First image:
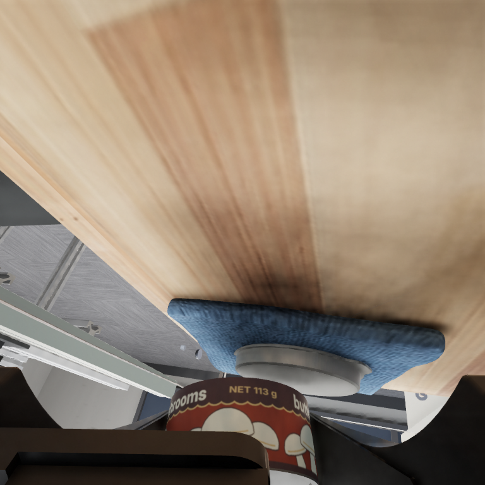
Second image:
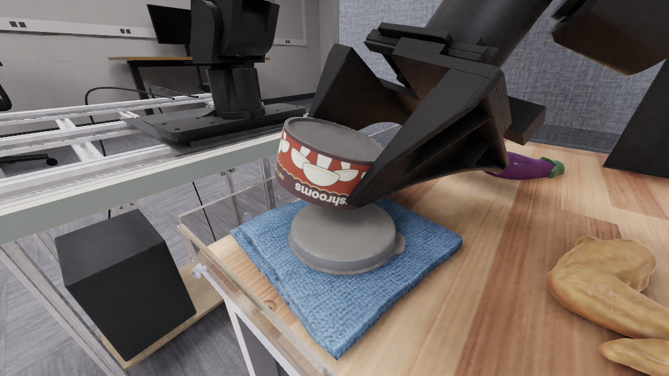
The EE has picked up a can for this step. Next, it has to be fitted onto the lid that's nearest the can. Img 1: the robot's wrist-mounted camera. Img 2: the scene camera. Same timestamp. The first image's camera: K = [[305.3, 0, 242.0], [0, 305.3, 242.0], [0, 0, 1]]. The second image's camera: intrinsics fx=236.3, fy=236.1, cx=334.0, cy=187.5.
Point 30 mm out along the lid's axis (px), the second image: [343, 177]
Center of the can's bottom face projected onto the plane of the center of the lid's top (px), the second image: [325, 201]
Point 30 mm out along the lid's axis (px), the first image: [288, 452]
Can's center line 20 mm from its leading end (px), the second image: [333, 152]
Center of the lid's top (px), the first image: [294, 381]
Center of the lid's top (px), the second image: [343, 221]
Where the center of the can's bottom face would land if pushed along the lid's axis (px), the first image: [245, 370]
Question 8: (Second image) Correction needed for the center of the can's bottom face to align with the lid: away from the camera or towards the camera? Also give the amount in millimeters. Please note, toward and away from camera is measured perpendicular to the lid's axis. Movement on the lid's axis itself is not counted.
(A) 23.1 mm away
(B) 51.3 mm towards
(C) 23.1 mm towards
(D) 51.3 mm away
C
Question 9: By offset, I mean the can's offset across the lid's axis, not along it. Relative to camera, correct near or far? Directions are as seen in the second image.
Near
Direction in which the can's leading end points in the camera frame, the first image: [0.01, -0.66, 0.75]
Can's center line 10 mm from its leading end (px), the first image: [238, 431]
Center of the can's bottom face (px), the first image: [239, 407]
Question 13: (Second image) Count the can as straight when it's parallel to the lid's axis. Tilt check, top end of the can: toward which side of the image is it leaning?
Right
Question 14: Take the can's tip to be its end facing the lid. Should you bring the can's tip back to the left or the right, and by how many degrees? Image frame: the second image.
The right, 17°
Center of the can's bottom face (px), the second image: [324, 179]
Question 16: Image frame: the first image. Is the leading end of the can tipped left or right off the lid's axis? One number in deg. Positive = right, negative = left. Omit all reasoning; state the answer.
-10
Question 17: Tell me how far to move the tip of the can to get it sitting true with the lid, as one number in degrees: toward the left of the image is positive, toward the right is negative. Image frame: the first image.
-10°
